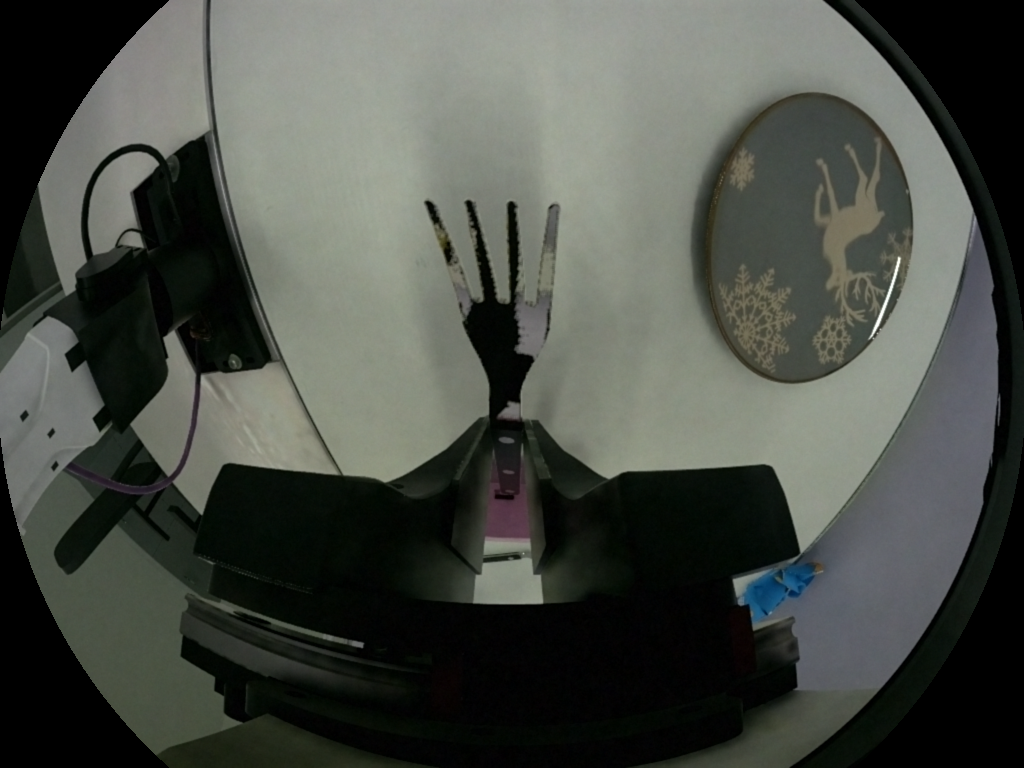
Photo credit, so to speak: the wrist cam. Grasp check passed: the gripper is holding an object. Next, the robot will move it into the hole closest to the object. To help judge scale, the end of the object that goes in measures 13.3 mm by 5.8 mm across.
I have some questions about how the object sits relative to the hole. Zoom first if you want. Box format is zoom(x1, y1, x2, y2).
zoom(460, 440, 560, 540)
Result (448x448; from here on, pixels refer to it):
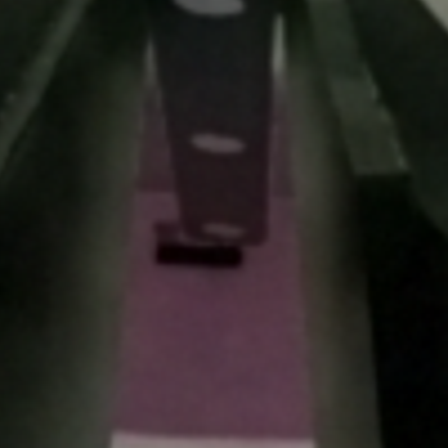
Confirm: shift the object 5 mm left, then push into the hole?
Not yet. Turn the object 4° counterclockwise, as seen from its rear end. Then make that move, and slide it straight in.
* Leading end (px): x=226, y=230
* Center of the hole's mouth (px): x=196, y=244
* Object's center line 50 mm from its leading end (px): x=222, y=140
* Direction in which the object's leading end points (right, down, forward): [0.01, 0.50, 0.86]
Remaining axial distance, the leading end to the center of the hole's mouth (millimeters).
Can't tell exactly when looking along the axis: probably 2 to 29 mm. A side view would settle it.
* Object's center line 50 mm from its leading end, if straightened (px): x=224, y=142
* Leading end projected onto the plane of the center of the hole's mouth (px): x=226, y=243
